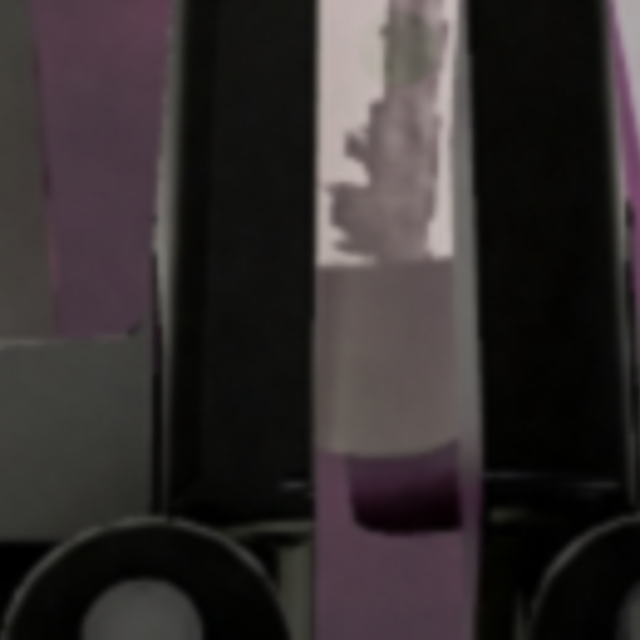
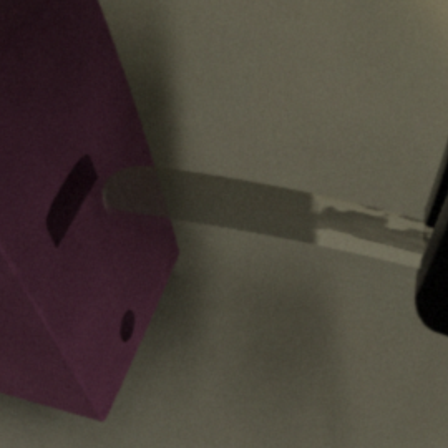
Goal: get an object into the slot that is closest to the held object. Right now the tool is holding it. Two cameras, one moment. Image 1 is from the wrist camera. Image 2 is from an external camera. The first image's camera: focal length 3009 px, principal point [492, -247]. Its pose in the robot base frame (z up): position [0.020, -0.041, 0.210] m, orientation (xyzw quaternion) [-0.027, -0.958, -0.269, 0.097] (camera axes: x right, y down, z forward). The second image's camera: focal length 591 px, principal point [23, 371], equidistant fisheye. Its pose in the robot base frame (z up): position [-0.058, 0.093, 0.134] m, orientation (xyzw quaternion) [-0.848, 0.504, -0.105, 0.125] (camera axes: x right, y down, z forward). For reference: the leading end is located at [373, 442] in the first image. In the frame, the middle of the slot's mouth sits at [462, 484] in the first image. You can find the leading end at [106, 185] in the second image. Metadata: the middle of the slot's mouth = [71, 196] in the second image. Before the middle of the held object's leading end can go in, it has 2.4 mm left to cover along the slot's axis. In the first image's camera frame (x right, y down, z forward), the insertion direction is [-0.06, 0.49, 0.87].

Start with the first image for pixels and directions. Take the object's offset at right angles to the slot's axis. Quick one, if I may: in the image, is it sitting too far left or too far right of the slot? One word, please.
left

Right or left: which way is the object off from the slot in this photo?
It's off to the left.
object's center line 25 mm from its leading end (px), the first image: [381, 278]
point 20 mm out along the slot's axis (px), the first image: [478, 394]
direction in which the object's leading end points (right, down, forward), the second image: [-0.84, -0.28, 0.46]
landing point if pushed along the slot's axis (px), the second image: [93, 184]
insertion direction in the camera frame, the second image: [-0.81, -0.21, 0.54]

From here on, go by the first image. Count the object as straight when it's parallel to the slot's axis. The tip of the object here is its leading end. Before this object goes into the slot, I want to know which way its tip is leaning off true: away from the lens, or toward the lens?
Toward the lens

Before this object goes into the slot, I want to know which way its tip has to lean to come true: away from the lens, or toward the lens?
Away from the lens
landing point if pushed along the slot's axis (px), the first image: [372, 452]

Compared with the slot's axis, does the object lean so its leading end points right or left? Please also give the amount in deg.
1° right
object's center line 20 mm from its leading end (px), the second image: [235, 209]

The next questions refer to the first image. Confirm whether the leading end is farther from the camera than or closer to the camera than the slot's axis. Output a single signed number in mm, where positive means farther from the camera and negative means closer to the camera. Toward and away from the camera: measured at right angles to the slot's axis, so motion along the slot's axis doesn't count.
1.4

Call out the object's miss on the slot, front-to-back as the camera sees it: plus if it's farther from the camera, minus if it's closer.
+1.4 mm

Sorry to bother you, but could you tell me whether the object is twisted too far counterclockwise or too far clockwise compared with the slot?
Clockwise
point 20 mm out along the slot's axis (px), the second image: [203, 207]

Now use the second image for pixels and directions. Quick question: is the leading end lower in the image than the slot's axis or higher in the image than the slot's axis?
higher

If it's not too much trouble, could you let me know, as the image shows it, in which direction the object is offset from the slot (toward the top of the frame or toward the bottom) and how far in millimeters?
Toward the top of the frame, 1.9 mm
